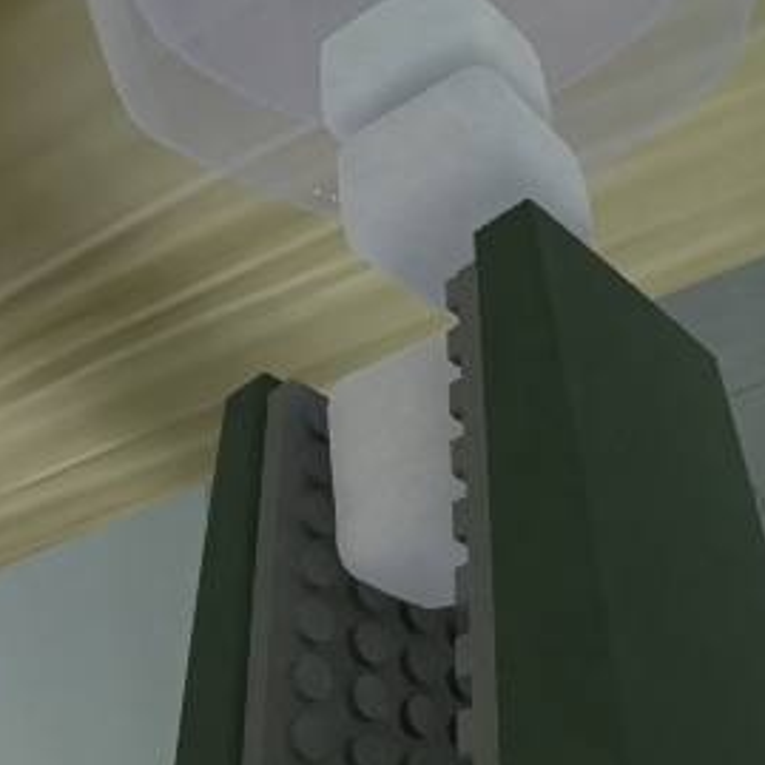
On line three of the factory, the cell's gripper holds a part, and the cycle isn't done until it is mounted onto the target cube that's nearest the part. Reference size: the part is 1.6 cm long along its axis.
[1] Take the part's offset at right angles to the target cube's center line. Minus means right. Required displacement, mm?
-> -3.5 mm
